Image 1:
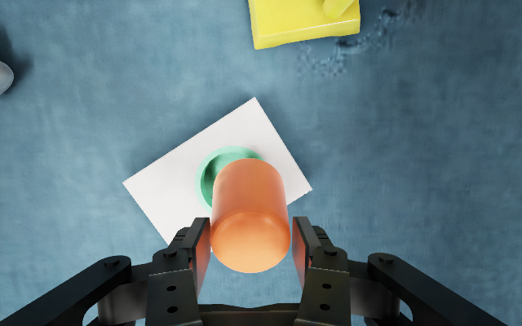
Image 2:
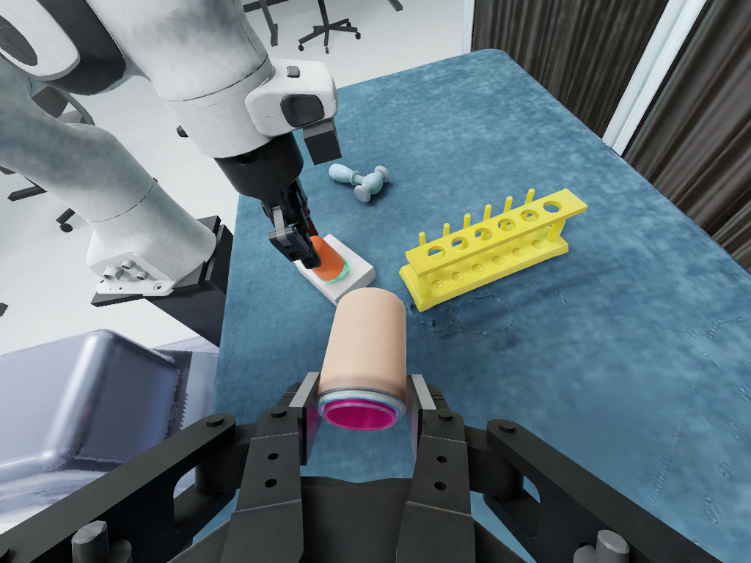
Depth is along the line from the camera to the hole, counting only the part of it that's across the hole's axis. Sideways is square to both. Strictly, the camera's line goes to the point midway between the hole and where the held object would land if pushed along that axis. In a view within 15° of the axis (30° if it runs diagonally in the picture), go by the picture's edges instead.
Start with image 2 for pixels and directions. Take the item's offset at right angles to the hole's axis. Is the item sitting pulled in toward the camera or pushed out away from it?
Pulled in toward the camera, 10 mm.
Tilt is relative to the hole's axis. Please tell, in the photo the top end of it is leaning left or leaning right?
left
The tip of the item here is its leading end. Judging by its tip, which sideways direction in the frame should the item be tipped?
Left
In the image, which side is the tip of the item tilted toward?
Right
